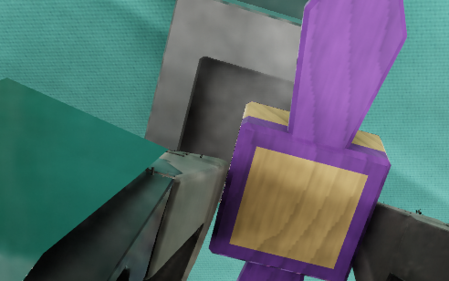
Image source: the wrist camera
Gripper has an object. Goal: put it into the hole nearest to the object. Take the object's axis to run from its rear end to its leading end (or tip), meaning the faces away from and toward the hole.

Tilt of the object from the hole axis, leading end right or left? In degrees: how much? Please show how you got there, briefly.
Leading end at [296, 178]
10 mm back along its center line: [296, 197]
If it were straight, that would be at [297, 194]
The difference has a component of 1.1 px left
At about 4.59 px/mm, that's 1.1 / 4.59 = 0.2 mm
Its rear end leans asin(0.2 / 10) = 1° that way, so its leading end points right
So: Right, 1°
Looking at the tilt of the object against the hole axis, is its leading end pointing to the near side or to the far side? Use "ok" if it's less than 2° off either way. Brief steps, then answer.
If it were straight, the object would be seen about 21° from end-on
It's seen about 25° from end-on
Its rear end leans 25 - 21 = 4° to the far side, so its leading end points to the near side
So: Near side
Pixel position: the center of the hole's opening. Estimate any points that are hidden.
[244, 129]
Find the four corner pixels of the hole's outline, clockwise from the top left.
[200, 54], [319, 89], [284, 197], [172, 167]
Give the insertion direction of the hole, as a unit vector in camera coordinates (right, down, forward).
[-0.01, -0.32, 0.95]
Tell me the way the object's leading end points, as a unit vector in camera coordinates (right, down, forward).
[0.01, -0.39, 0.92]
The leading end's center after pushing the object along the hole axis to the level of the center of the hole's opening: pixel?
[292, 133]
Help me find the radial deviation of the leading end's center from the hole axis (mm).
14.1 mm
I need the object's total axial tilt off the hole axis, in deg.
4°
